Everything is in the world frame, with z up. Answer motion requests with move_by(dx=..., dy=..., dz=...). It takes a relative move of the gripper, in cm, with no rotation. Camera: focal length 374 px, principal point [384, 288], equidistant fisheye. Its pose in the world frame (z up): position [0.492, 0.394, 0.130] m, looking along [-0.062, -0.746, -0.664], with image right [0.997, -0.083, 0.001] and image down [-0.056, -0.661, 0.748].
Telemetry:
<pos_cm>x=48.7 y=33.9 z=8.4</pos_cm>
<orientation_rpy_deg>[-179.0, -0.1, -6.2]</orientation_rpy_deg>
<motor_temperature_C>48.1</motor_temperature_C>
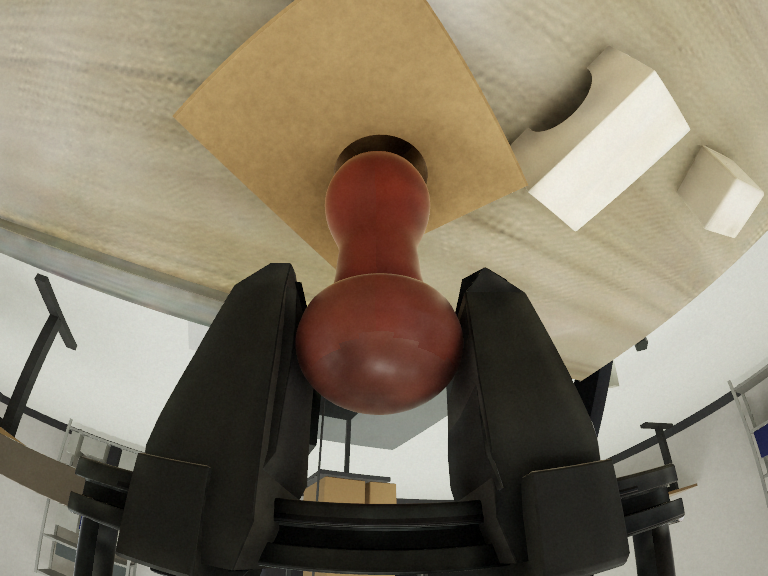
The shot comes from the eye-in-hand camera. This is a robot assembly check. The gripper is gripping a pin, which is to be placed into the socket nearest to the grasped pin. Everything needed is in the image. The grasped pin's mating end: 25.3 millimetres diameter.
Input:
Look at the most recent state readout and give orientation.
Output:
[-179.0, -0.1, -6.2]
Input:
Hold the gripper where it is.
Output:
move_by(dx=0.0, dy=0.0, dz=0.0)
